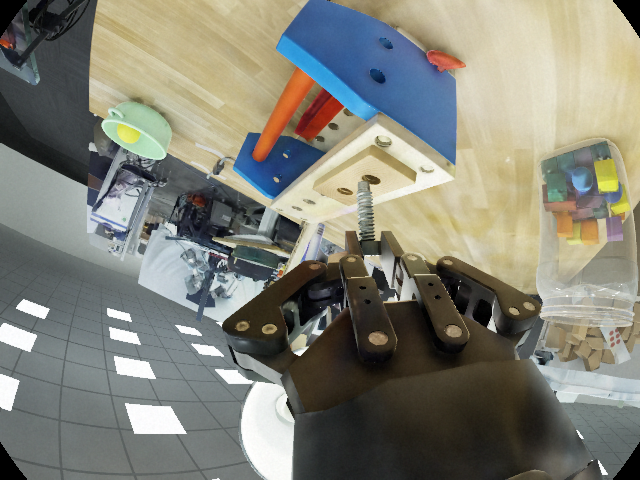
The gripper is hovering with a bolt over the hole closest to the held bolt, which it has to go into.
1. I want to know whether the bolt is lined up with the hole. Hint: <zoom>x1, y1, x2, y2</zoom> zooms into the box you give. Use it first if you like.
<zoom>320, 140, 420, 240</zoom>
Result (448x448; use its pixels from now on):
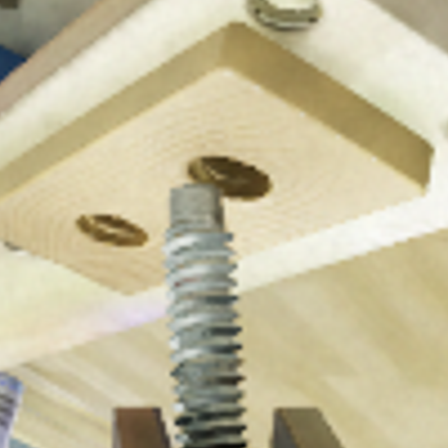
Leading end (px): [194, 189]
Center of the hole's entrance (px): [229, 179]
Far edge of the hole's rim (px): [224, 197]
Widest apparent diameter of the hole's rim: 86 px
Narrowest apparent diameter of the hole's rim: 39 px
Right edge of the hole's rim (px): [271, 190]
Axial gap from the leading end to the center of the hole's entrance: 3.8 mm
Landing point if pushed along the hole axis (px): [199, 169]
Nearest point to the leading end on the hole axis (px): [224, 200]
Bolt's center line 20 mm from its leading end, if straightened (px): [165, 305]
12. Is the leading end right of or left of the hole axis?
Left
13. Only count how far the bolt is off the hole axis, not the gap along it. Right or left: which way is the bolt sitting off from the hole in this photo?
left
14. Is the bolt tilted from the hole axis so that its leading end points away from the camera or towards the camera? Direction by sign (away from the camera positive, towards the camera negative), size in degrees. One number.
-7.7
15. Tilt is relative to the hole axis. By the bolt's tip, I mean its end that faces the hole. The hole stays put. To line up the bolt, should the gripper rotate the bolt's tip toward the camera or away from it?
Rotate the tip 7.7° away from the camera.
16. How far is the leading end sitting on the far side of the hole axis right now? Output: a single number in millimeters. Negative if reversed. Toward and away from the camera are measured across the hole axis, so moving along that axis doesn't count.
-0.9
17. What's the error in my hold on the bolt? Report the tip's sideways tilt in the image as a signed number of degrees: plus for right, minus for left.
-17.6°
